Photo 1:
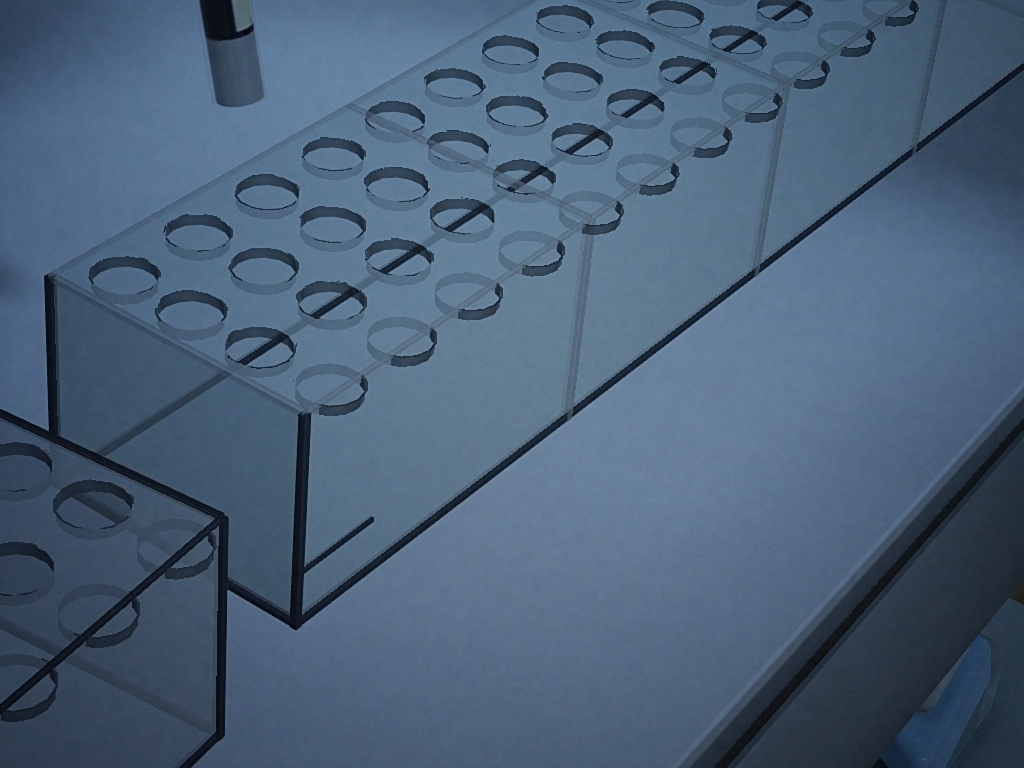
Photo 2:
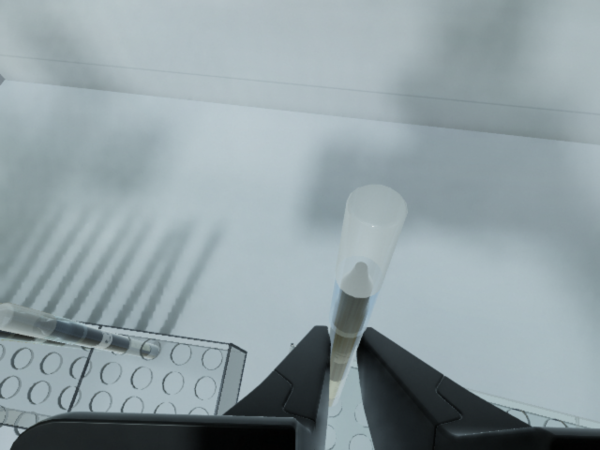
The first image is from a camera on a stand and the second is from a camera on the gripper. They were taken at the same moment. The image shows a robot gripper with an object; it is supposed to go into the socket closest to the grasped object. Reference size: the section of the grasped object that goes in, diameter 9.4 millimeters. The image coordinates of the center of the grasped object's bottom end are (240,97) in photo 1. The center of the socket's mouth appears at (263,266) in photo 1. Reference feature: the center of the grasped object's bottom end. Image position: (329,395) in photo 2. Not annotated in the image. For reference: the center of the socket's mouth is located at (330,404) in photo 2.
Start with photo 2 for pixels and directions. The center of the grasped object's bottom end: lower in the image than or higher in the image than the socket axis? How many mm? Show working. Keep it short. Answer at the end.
Leading end at (329,395), socket at (330,404)
Gap along the axis ≈ 33.6 mm
Pushed straight in, it lands at (328,395)
Its miss has a component of 9.4 px up in the image
Scale that way ≈ 2.08 px/mm
Offset = 9.4 / 2.08 = 4.5 mm
So: Higher, 4.5 mm

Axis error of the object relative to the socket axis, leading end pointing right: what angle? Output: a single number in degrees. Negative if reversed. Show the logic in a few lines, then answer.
Leading end at (329,395)
50 mm back along its center line: (337,361)
If it were straight, that would be at (329,396)
The difference has a component of 9.6 px right
At about 3.01 px/mm, that's 9.6 / 3.01 = 3.2 mm
Its back end leans asin(3.2 / 50) = 4° that way, so its leading end points left
So: -4

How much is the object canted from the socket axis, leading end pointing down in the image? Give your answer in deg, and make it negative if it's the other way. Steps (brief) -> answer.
Leading end at (329,395)
50 mm back along its center line: (337,361)
If it were straight, that would be at (329,396)
The difference has a component of 35.0 px up in the image
At about 3.28 px/mm, that's 35.0 / 3.28 = 10.7 mm
Its back end leans asin(10.7 / 50) = 12° that way, so its leading end points down in the image
So: 12

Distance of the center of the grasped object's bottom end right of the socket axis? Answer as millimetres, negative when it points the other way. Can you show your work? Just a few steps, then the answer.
Leading end at (329,395), socket at (330,404)
Gap along the axis ≈ 33.6 mm
Pushed straight in, it lands at (328,395)
Its miss has a component of 1.8 px left
Scale that way ≈ 1.87 px/mm
Offset = 1.8 / 1.87 = 1.0 mm
So: -1.0
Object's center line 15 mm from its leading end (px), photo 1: (226,13)
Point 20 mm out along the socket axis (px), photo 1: (265,170)
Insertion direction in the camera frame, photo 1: [-0.07, 0.80, 0.60]
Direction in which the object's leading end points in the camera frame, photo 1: [0.10, 0.87, 0.48]
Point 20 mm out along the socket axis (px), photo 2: (331,405)
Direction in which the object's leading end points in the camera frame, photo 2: [0.01, 0.61, 0.79]
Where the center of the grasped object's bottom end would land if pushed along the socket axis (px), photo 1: (238,262)
